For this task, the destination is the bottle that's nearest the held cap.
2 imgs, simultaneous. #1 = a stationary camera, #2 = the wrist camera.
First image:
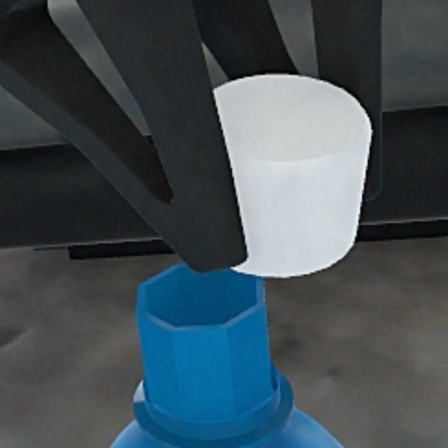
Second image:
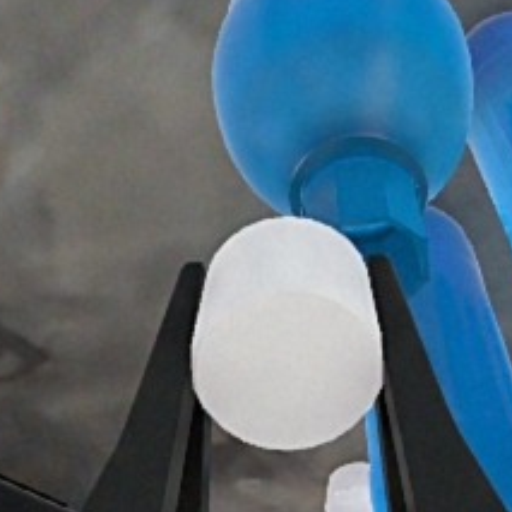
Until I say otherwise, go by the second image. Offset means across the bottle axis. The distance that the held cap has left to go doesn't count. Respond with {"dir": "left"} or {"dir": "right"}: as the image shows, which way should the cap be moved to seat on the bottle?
{"dir": "right"}

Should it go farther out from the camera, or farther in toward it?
Farther out from the camera, 3.2 mm.

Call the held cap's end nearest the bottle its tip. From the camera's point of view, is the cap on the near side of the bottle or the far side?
The near side.

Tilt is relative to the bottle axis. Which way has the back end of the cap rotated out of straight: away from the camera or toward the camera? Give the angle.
Toward the camera, 11.6°

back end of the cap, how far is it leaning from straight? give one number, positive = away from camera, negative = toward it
-11.6°

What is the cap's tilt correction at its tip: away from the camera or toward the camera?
The tip needs 11.6° toward the camera.
